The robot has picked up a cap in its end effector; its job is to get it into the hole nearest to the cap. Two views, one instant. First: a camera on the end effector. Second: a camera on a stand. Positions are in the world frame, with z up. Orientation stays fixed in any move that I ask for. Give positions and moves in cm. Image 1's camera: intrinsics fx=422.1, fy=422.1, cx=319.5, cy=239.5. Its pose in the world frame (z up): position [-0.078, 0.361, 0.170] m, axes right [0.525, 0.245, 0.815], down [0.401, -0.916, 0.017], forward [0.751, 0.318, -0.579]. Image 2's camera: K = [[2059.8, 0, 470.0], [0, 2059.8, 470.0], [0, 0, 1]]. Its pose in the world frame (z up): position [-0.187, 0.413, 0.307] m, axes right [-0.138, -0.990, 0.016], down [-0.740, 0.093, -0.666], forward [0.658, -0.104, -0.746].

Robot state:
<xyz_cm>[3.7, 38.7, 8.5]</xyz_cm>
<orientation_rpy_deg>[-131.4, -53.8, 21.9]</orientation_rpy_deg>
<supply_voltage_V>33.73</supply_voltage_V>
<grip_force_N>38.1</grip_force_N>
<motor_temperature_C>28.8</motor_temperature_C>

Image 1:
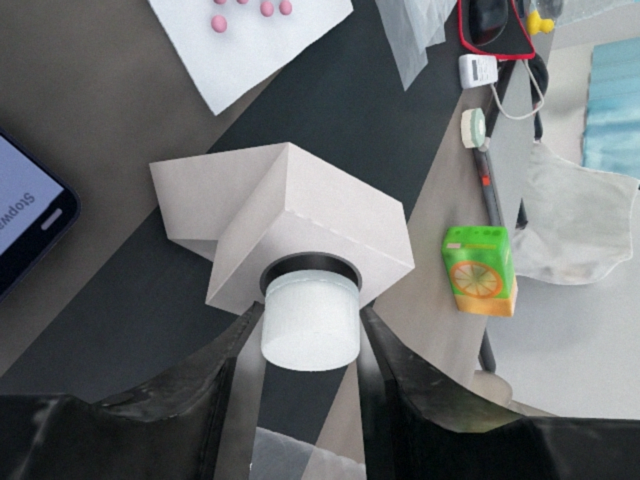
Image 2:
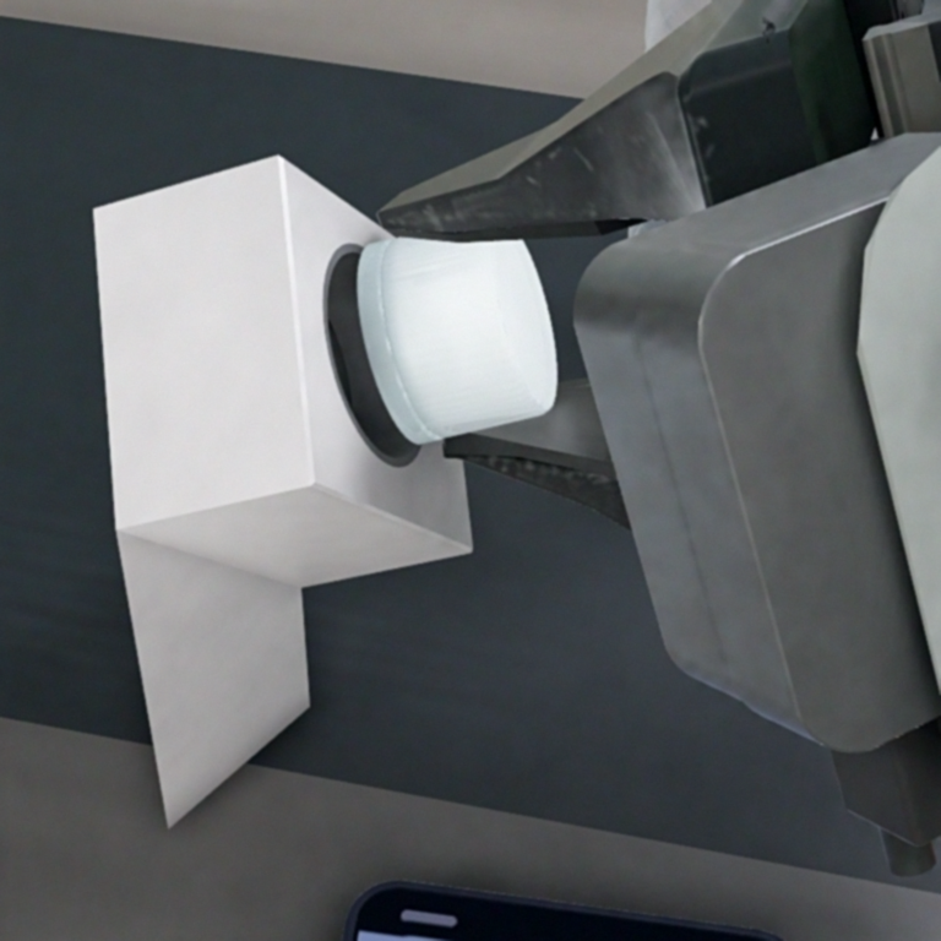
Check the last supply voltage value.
33.73 V

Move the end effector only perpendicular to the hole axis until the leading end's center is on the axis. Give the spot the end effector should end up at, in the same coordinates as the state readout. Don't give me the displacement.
[3.5, 38.8, 8.5]
